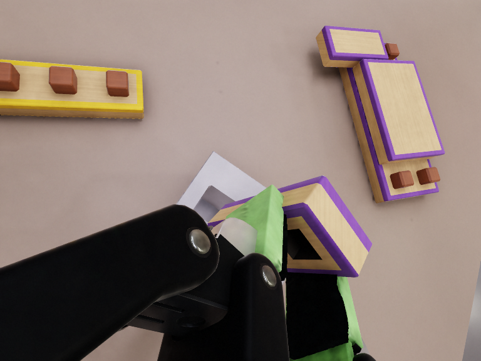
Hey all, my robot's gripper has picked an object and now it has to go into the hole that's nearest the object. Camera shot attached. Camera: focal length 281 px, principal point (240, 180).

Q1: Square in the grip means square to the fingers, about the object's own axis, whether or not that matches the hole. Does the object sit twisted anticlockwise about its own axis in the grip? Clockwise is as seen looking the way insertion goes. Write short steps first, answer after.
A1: Across its leading end, its midline runs from (215, 213) to (253, 260)
Square in the fingers, that would run from (213, 217) to (255, 256)
So it's rolled about 8° clockwise
=> No

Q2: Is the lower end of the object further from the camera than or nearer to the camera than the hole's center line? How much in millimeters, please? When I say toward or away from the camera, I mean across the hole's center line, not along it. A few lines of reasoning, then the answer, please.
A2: Leading end at (235, 237), hole at (226, 214)
Gap along the axis ≈ 13.8 mm
Pushed straight in, it lands at (227, 238)
Its miss has a component of 6.1 px nearer to the camera
Scale that way ≈ 1.76 px/mm
Offset = 6.1 / 1.76 = 3.5 mm
=> Nearer, 3.5 mm

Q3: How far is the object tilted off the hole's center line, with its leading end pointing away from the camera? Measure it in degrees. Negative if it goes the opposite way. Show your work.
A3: If it were straight, the object would be seen about 17° from end-on
It's seen about 33° from end-on
Its rear end leans 33 - 17 = 16° further from the camera, so its leading end points nearer to the camera
=> -16

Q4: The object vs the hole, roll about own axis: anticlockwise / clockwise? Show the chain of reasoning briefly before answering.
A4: Across its leading end, its midline runs from (215, 213) to (253, 260)
Matched to the hole, that would run from (211, 219) to (256, 254)
So it's rolled about 13° clockwise
=> Clockwise

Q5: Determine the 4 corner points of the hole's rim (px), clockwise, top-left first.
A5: (210, 184), (259, 217), (243, 245), (191, 211)

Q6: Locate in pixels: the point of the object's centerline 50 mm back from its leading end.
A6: (310, 229)

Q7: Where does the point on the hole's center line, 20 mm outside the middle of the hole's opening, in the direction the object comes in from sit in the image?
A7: (237, 209)

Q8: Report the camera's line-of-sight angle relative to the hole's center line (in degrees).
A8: 16 degrees

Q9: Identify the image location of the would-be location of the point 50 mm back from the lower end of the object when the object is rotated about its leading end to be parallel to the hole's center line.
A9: (276, 230)
